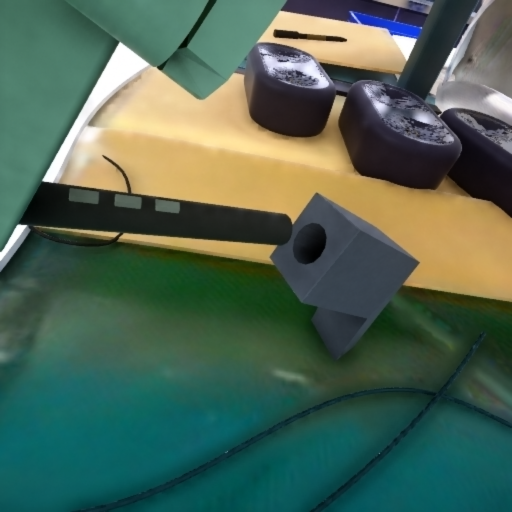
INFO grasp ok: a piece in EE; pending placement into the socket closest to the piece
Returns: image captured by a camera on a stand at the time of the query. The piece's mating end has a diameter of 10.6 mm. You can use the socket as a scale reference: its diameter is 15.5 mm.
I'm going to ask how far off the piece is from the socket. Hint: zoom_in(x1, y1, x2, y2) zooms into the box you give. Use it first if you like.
zoom_in(200, 130, 380, 310)
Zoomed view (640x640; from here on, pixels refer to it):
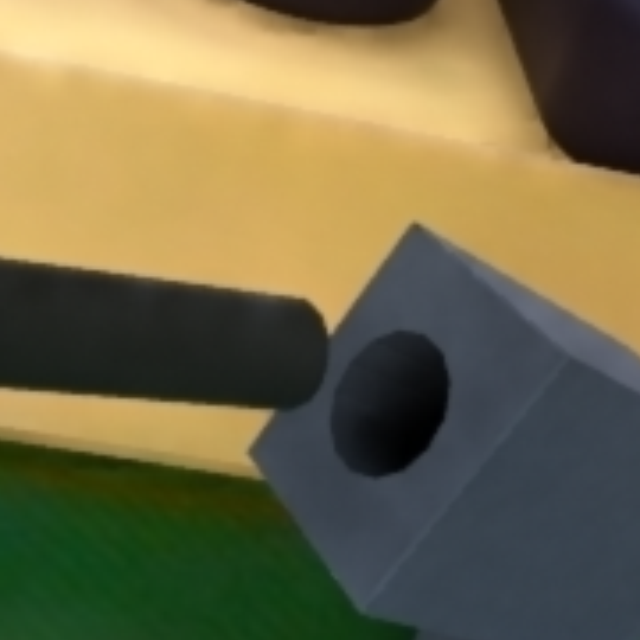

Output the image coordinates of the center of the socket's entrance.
(387, 403)

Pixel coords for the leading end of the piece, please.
(303, 355)

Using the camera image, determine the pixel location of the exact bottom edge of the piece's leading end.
(292, 410)

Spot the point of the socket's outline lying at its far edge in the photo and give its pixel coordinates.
(338, 382)

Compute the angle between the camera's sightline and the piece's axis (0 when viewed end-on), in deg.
58°

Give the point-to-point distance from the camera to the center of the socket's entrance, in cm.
11.7 cm

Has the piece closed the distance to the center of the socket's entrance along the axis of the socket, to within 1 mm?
No

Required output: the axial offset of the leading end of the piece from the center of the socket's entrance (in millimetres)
13.9 mm

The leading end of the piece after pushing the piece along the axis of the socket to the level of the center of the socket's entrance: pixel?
(399, 396)

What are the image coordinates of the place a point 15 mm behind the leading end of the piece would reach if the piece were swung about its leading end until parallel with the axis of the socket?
(181, 302)

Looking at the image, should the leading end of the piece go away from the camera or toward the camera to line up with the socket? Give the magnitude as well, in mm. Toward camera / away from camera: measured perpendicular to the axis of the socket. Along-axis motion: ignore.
Away, 1.2 mm

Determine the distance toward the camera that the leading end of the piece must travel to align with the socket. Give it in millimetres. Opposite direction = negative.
-1.2

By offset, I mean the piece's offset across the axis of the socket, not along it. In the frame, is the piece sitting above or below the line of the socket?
Above

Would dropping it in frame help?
Yes

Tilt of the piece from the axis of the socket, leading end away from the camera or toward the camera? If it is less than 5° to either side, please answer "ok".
Toward

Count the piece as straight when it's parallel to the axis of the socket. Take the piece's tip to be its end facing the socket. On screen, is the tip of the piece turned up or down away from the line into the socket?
up

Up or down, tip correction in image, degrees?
Down 14°
